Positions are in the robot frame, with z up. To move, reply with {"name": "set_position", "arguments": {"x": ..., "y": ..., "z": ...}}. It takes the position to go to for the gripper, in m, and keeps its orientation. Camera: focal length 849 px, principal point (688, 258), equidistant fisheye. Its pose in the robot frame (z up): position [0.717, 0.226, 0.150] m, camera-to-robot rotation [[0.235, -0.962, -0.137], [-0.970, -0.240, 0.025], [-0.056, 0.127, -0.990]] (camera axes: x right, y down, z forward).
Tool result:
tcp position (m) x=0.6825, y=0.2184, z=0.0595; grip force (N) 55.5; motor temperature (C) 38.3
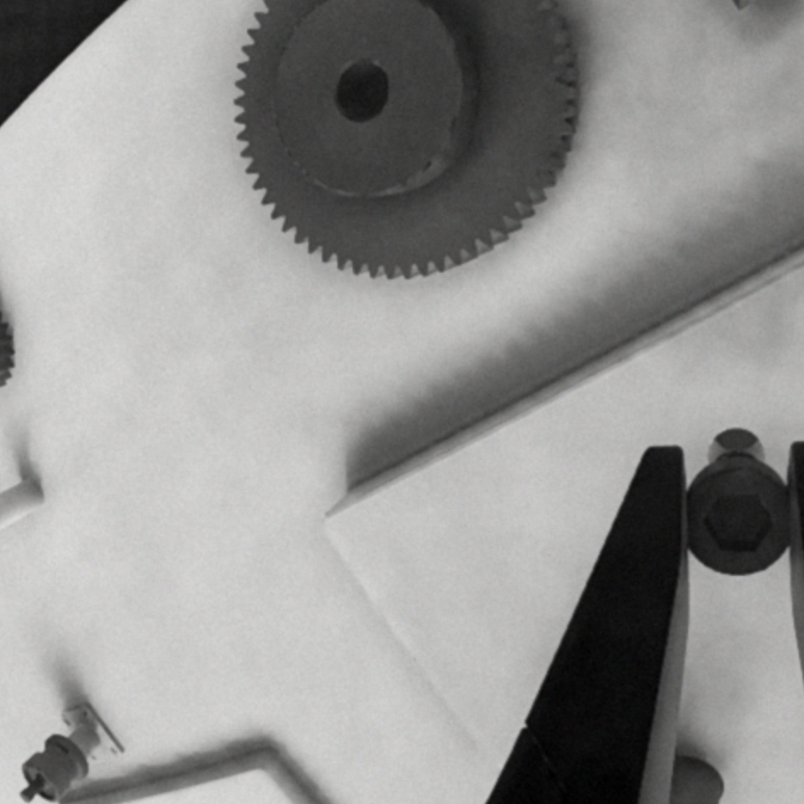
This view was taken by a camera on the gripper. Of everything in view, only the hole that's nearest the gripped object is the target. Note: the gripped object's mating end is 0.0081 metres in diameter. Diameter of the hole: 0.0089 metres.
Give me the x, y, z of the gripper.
x=0.6825, y=0.2184, z=0.0595
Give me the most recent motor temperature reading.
38.3 C
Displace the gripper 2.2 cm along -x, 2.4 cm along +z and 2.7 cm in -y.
{"name": "set_position", "arguments": {"x": 0.6605, "y": 0.1914, "z": 0.0835}}
